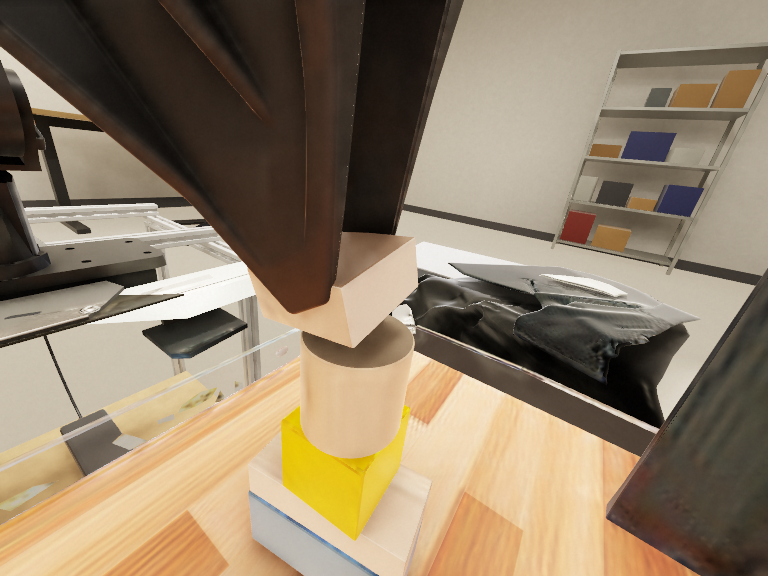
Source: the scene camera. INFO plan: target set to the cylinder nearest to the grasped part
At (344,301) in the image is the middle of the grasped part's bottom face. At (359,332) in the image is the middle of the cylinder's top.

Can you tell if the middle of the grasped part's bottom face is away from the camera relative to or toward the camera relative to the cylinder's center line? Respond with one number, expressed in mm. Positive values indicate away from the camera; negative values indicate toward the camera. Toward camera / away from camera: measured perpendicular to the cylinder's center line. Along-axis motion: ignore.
2

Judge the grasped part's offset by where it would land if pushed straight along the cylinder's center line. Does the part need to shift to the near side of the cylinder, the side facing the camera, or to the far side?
near

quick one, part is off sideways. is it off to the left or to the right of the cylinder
to the left

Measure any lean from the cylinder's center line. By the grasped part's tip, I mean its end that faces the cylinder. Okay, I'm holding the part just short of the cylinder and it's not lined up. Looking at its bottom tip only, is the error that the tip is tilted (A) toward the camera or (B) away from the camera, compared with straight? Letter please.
B

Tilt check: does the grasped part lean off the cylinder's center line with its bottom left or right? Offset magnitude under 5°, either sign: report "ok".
right

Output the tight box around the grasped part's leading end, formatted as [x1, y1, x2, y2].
[263, 271, 419, 350]

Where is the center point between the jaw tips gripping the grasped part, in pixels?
(351,272)

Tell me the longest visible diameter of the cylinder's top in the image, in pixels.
115

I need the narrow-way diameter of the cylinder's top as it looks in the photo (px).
61

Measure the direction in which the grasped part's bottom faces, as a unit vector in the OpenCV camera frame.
[0.11, 0.88, 0.46]

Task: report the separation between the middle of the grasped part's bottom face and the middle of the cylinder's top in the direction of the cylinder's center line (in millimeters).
8

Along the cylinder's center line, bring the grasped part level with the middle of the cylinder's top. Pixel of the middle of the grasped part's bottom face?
(342,328)
